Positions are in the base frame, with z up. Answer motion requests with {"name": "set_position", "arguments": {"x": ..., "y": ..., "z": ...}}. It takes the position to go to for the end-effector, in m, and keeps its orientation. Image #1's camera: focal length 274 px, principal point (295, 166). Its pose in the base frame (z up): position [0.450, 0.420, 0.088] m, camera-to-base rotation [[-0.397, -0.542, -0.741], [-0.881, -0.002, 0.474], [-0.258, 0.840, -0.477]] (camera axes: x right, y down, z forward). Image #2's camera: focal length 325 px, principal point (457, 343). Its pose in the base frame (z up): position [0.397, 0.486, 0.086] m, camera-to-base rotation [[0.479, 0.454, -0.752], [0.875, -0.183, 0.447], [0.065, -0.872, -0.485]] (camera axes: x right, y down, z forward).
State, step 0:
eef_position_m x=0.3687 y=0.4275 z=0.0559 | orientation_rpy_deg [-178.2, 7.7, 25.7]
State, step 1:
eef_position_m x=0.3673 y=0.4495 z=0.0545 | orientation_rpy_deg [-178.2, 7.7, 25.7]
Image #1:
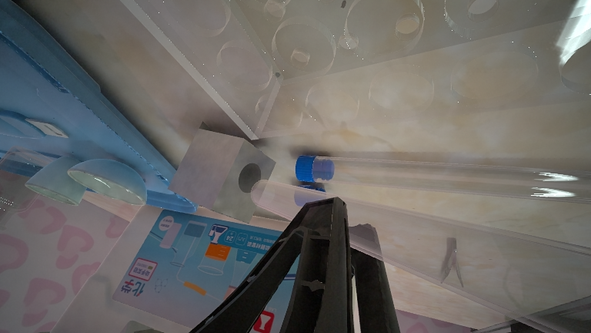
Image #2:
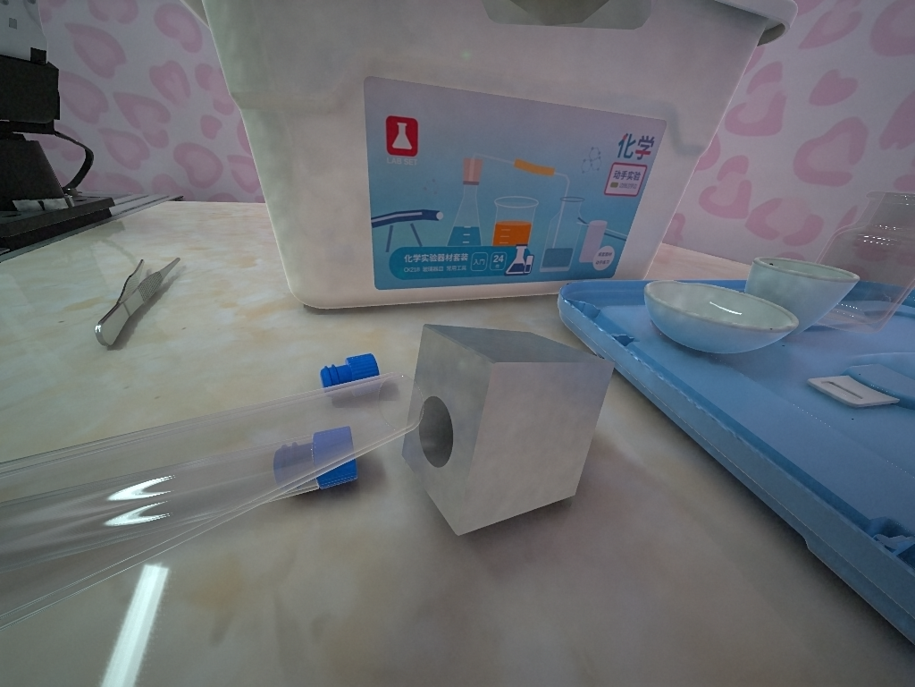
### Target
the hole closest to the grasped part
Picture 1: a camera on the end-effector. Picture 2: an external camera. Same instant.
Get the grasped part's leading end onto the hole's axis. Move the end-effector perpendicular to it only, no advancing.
{"name": "set_position", "arguments": {"x": 0.3757, "y": 0.4487, "z": 0.0515}}

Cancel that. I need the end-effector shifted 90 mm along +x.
{"name": "set_position", "arguments": {"x": 0.4573, "y": 0.4495, "z": 0.0545}}
